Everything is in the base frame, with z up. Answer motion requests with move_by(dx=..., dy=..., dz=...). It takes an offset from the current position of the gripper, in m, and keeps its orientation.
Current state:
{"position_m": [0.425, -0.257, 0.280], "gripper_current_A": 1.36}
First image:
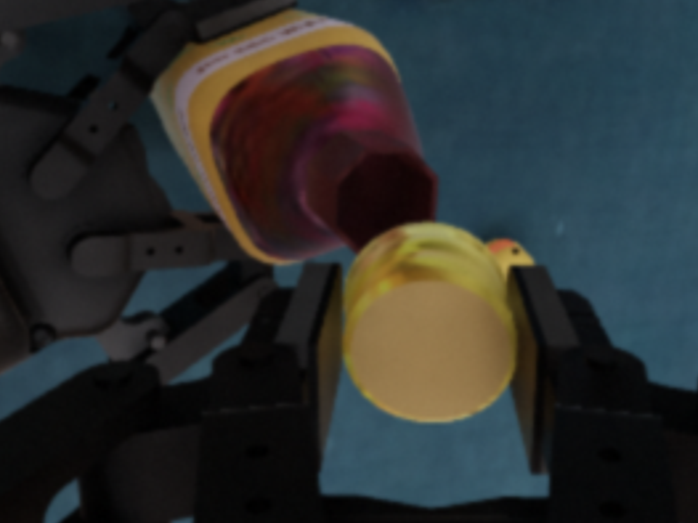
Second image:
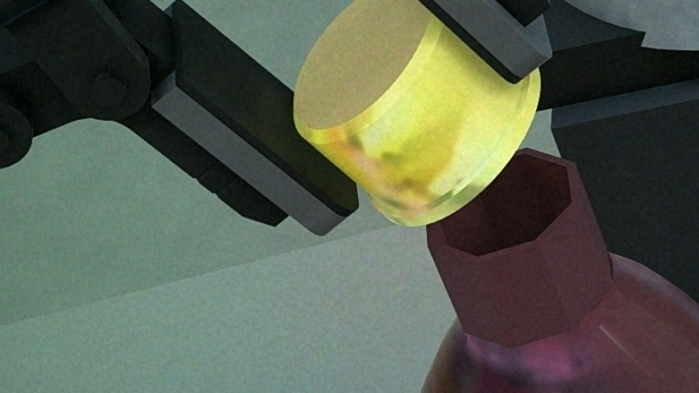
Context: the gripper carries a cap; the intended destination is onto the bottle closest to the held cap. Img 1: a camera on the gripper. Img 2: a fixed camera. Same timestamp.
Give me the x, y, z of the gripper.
[0.425, -0.257, 0.280]
